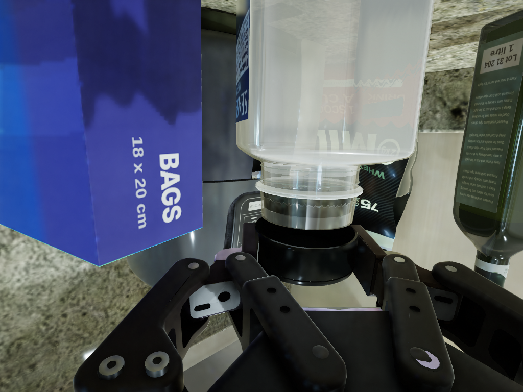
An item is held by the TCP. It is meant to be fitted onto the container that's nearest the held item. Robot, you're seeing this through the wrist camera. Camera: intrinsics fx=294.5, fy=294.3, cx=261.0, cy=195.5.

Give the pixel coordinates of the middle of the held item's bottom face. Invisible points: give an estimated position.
(305, 227)

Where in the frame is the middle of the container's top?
(306, 216)

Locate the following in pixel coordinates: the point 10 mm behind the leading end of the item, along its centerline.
(303, 244)

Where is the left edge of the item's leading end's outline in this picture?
(254, 222)

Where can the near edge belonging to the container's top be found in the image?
(305, 229)

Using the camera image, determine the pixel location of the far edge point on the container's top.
(306, 205)

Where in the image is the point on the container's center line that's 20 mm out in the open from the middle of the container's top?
(304, 250)

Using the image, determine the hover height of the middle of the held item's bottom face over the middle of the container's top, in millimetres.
5.1

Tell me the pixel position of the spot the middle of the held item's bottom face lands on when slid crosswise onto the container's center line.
(305, 224)

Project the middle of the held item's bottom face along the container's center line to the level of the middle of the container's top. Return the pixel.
(305, 217)

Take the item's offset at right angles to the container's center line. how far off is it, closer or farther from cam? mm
closer, 3.9 mm

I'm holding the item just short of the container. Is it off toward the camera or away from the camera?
It's off toward the camera.

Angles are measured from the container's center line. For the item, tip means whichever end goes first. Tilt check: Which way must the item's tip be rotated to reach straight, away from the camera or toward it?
The tip must be rotated 3.3° away from the camera.

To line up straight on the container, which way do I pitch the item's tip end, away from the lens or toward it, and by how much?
Away from the lens, 3.3°

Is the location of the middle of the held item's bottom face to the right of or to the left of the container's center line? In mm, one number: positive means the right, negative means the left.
-0.2
